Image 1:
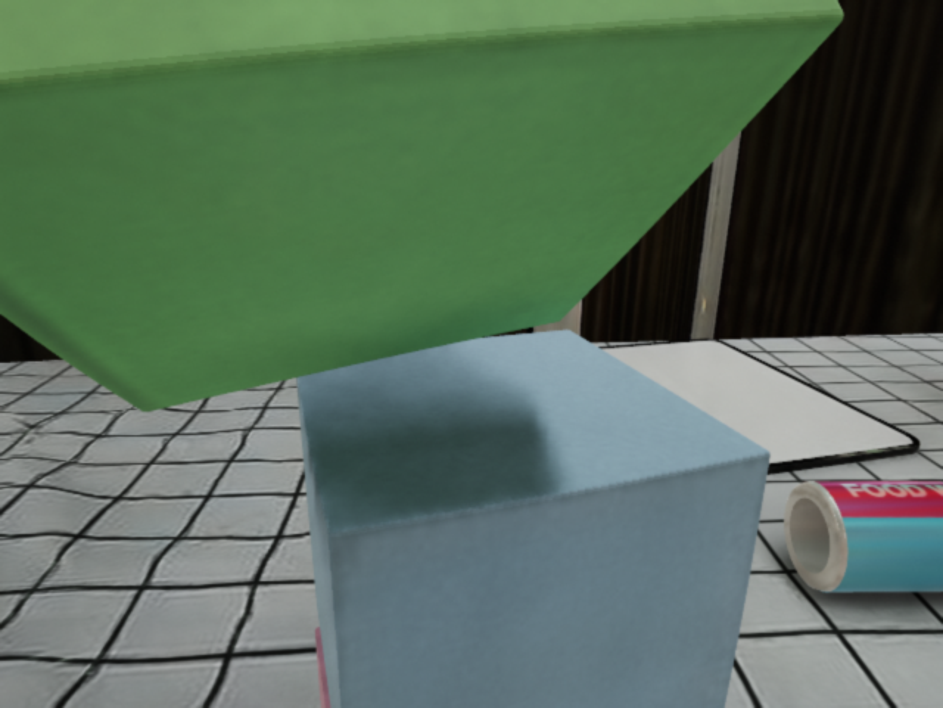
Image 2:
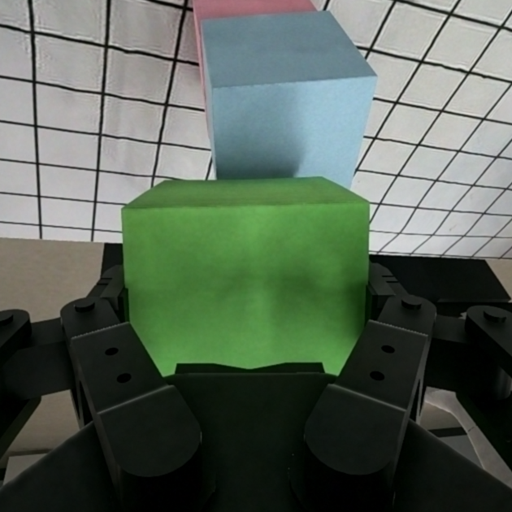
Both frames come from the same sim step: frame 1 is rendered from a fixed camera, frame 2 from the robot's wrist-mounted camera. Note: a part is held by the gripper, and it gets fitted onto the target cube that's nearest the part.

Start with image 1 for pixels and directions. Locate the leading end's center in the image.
[385, 283]
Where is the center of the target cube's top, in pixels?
[491, 394]
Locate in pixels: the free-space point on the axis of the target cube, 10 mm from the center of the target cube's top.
[492, 345]
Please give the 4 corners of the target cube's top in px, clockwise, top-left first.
[289, 354], [569, 327], [780, 452], [324, 537]
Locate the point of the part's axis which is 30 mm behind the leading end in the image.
[329, 72]
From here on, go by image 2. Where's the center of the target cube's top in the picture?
[290, 151]
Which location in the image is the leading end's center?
[244, 252]
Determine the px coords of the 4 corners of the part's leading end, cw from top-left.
[163, 179], [322, 175], [321, 321], [170, 325]
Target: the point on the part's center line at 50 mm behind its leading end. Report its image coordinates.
[247, 293]
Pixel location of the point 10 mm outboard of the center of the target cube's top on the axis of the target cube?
[294, 165]
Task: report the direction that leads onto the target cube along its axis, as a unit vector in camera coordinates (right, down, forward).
[-0.14, -0.70, 0.70]
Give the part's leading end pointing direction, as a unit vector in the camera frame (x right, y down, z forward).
[-0.02, -0.15, 0.99]
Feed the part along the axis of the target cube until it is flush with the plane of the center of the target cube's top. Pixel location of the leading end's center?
[236, 205]
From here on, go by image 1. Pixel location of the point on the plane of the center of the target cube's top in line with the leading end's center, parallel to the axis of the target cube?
[394, 508]
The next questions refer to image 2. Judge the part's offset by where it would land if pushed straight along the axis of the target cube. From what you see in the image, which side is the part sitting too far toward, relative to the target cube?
The left
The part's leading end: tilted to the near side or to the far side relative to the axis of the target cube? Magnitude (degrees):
far side, 37°
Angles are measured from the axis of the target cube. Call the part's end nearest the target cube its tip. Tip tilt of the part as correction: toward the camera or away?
As correction, the tip should be tilted 37° toward the camera.
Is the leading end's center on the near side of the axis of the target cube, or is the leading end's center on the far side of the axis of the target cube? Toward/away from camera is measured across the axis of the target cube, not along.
far side
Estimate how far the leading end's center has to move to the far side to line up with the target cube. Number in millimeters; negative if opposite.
-26.6
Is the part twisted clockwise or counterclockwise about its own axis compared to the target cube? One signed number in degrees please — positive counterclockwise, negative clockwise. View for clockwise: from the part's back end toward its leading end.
-2
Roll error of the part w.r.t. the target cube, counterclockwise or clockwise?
clockwise
